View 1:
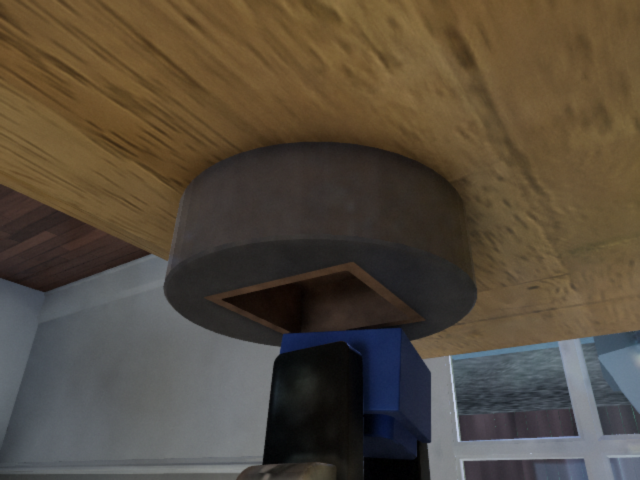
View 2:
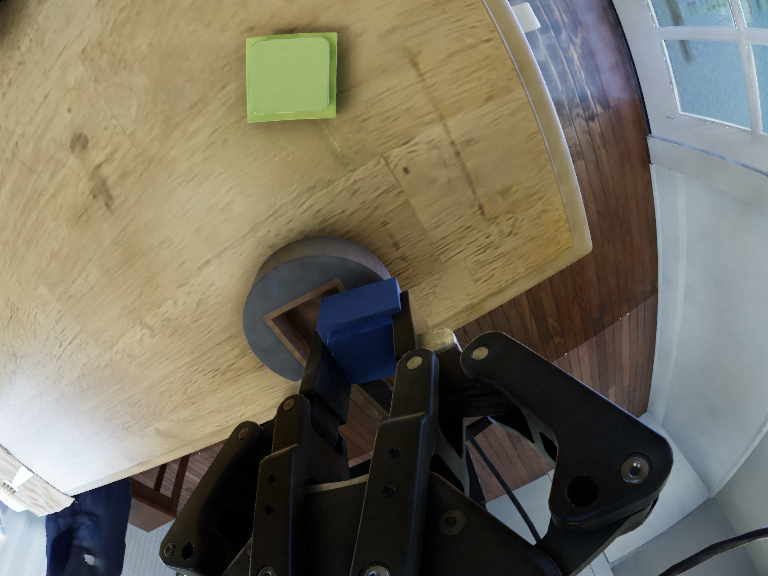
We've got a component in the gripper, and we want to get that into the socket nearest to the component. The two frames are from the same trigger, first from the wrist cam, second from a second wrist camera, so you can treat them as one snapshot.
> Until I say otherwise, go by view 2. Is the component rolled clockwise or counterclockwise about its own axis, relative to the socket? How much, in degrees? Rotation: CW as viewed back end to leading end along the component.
Clockwise, 8 degrees

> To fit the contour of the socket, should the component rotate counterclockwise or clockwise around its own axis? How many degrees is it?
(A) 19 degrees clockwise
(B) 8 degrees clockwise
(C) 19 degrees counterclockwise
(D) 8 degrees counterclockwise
D

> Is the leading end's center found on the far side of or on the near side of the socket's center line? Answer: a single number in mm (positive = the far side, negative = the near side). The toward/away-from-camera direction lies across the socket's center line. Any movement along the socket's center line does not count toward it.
-9.1

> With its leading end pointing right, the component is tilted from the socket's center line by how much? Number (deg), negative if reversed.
5

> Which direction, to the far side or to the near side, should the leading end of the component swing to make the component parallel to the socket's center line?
Far side

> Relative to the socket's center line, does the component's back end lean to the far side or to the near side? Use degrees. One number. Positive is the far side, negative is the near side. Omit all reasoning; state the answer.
5
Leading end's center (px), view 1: (359, 353)
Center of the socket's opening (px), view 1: (319, 309)
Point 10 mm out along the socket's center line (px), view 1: (318, 350)
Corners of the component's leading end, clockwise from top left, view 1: (282, 333), (401, 327), (431, 371), (328, 373)
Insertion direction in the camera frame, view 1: [0.02, -0.88, 0.47]
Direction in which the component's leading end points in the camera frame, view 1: [0.12, -0.83, 0.54]
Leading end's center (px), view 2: (370, 316)
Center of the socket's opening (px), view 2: (322, 330)
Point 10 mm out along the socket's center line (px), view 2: (322, 344)
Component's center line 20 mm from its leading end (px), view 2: (371, 350)
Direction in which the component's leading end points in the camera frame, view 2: [-0.04, -0.57, 0.82]
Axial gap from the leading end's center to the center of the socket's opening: 5.0 mm
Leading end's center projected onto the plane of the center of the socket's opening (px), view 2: (369, 310)
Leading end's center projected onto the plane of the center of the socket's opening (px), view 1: (359, 335)

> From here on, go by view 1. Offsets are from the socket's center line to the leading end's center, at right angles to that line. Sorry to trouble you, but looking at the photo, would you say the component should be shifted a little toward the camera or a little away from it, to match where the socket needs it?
toward

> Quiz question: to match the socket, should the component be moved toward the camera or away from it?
Toward it

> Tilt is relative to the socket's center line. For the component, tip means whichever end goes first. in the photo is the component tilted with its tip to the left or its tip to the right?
right

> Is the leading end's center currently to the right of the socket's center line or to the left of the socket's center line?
Right

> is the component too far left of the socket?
no
